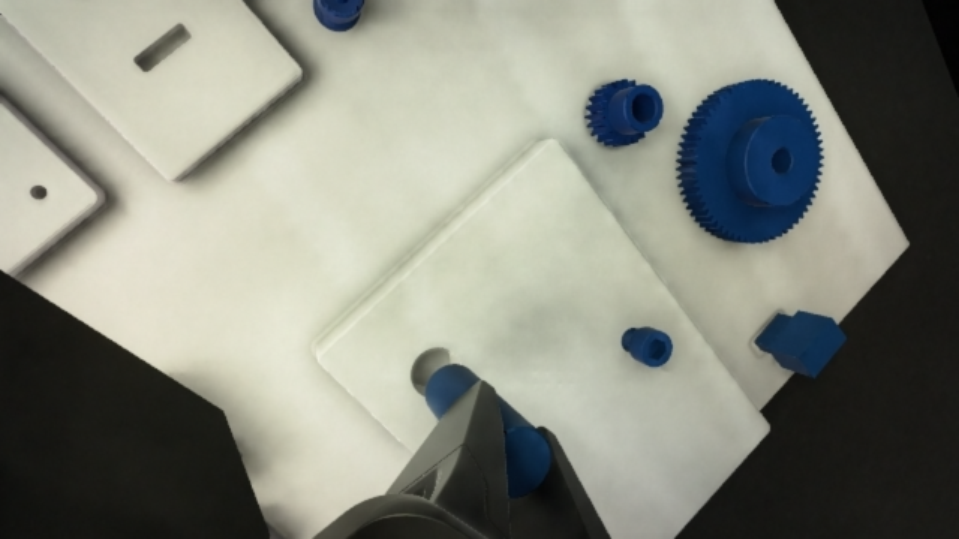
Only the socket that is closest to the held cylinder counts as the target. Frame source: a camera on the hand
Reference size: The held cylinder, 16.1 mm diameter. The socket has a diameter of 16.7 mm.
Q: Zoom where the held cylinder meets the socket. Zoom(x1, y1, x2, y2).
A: zoom(360, 320, 560, 520)
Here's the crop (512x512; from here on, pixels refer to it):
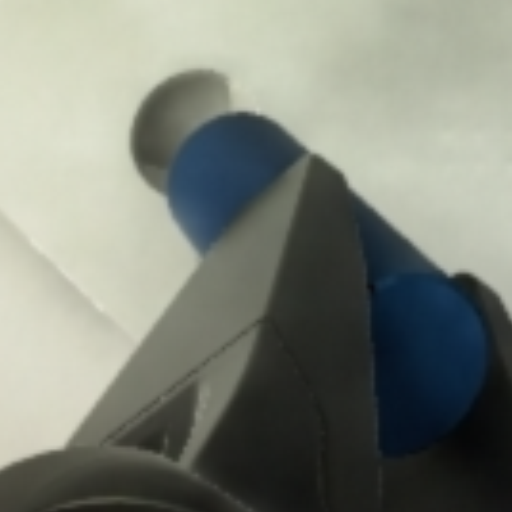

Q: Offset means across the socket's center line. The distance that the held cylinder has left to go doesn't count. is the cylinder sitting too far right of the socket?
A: no

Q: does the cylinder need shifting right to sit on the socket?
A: yes

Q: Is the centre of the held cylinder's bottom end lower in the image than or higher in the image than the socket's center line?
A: higher

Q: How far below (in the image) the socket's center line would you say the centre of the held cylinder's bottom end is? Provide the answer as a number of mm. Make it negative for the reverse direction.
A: -1.4

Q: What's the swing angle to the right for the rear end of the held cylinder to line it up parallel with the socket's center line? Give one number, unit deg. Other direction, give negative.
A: -1.2
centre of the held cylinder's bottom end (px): (234, 180)
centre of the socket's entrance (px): (196, 135)
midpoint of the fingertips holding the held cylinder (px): (348, 241)
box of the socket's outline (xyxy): [132, 70, 259, 200]
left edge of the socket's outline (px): (131, 142)
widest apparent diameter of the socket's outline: 135 px
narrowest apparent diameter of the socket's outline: 123 px
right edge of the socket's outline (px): (260, 129)
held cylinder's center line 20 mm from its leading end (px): (291, 243)
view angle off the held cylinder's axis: 25.2°
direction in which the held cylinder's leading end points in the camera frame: [-0.33, -0.13, 0.93]
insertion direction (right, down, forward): [-0.31, -0.12, 0.94]
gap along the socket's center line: 22.5 mm
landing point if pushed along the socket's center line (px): (186, 125)
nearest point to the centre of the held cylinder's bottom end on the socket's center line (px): (245, 191)
